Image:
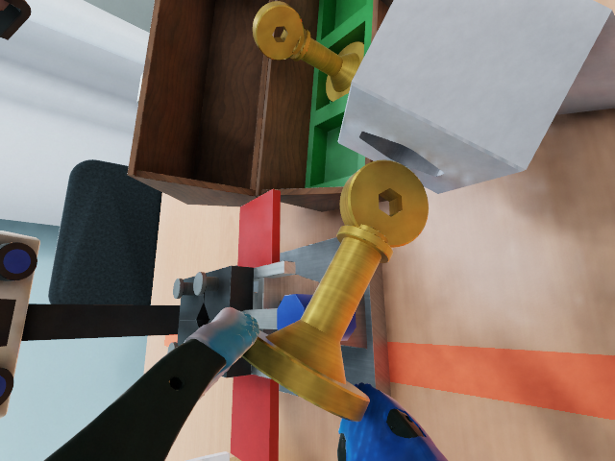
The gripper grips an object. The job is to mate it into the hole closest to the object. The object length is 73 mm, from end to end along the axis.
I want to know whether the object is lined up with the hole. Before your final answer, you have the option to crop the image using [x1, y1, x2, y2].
[220, 110, 560, 450]
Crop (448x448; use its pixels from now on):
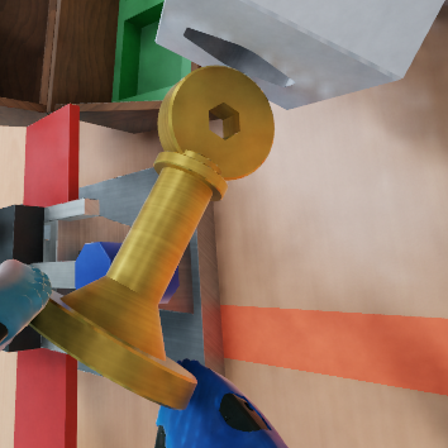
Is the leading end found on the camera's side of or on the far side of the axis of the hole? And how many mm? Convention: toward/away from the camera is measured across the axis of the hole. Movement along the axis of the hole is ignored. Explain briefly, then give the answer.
Leading end at (239, 79), hole at (237, 58)
Gap along the axis ≈ 4.4 mm
Pushed straight in, it lands at (247, 64)
Its miss has a component of 0.7 px away from the camera
Scale that way ≈ 1.19 px/mm
Offset = 0.7 / 1.19 = 0.6 mm
Answer: far side, 0.6 mm
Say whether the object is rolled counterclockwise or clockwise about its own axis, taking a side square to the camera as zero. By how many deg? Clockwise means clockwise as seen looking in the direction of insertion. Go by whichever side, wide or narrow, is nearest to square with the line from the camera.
clockwise, 19 degrees
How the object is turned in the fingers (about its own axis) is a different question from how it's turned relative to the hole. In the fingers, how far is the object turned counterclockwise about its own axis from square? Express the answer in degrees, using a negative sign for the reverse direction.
+9
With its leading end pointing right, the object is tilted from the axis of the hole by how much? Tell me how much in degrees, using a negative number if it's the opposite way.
0
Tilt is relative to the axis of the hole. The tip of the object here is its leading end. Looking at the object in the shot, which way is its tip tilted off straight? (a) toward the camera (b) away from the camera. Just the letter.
b
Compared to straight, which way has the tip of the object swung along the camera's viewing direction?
Away from the camera
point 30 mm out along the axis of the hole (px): (181, 163)
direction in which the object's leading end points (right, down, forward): [0.48, -0.84, 0.26]
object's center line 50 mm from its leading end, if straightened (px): (147, 253)
